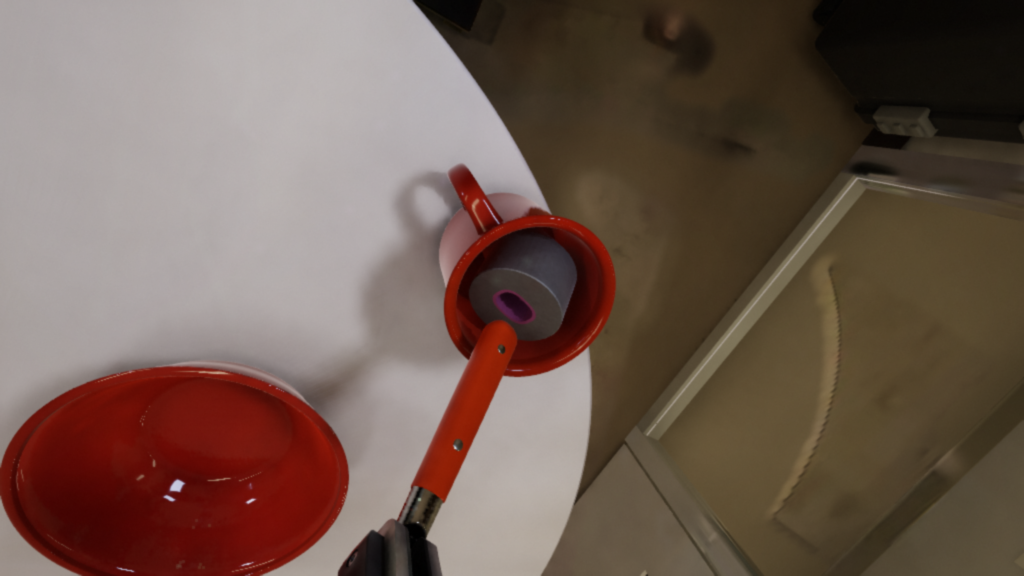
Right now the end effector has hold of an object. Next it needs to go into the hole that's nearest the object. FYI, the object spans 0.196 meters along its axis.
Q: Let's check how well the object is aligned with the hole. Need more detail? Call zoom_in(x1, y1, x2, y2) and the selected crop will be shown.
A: zoom_in(370, 220, 570, 420)
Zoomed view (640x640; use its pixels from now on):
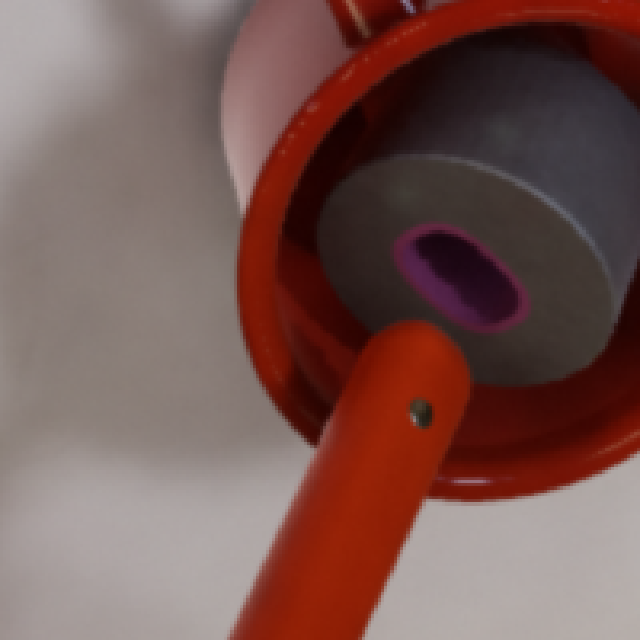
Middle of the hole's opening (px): (461, 279)
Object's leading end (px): (434, 335)
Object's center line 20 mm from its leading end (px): (389, 433)
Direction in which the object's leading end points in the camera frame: [0.32, -0.67, 0.67]
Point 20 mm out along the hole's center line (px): (419, 367)
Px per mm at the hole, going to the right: 6.0
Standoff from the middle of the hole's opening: 14.6 mm
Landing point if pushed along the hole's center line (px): (464, 272)
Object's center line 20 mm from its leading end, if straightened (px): (388, 432)
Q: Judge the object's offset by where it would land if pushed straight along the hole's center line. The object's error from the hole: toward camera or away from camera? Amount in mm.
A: Toward camera, 1.9 mm.
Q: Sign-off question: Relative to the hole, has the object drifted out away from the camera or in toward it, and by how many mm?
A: In toward the camera, 1.9 mm
